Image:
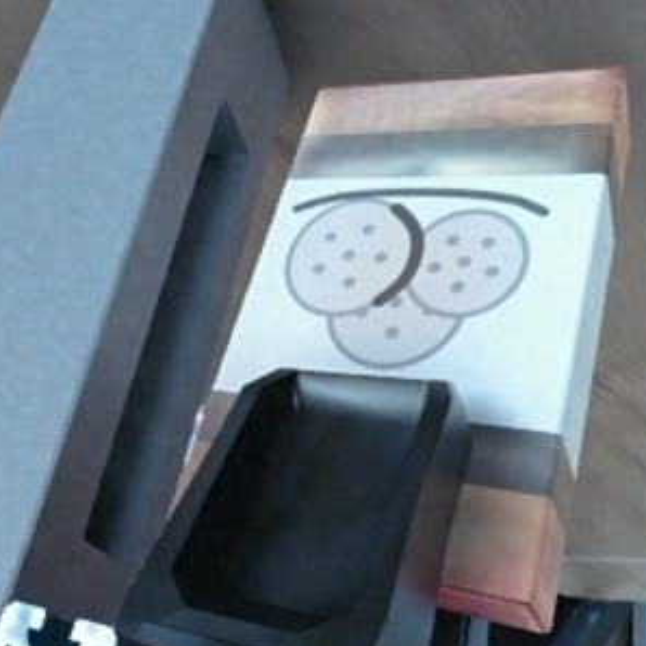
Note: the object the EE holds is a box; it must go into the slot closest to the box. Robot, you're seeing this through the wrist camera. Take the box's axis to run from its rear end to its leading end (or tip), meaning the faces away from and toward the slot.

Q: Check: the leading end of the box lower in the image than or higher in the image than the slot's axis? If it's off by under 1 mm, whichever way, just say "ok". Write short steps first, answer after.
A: Leading end at [270, 303], slot at [180, 315]
Gap along the axis ≈ 14.4 mm
Pushed straight in, it lands at [186, 297]
Its miss has a component of 18.5 px toward the top of the picture
Scale that way ≈ 6.28 px/mm
Offset = 18.5 / 6.28 = 2.9 mm
Final answer: Higher
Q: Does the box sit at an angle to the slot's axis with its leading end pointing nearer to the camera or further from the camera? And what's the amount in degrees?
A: 9° further
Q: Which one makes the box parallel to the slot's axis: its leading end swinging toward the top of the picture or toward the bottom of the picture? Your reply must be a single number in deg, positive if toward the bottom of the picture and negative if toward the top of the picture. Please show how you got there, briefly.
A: Leading end at [270, 303]
30 mm back along its center line: [462, 316]
If it were straight, that would be at [469, 317]
The difference has a component of 0.5 px toward the top of the picture
At about 7.18 px/mm, that's 0.5 / 7.18 = 0.1 mm
Its rear end leans asin(0.1 / 30) = 0° that way
Final answer: 0
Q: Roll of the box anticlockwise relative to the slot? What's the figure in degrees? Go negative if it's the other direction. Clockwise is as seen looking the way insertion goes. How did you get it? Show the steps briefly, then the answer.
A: Across its leading end, its midline runs from [190, 539] to [335, 115]
Matched to the slot, that would run from [192, 540] to [334, 113]
So it's rolled about 1° clockwise
Final answer: -1
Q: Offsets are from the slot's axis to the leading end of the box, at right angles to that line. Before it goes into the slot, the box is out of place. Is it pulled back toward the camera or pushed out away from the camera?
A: Pushed out
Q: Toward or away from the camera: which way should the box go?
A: Toward the camera
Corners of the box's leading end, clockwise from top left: [319, 82], [349, 145], [215, 555], [162, 521]
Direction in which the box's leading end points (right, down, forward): [-0.87, -0.08, 0.49]
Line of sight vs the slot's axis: 65°
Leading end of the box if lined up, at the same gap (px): [266, 322]
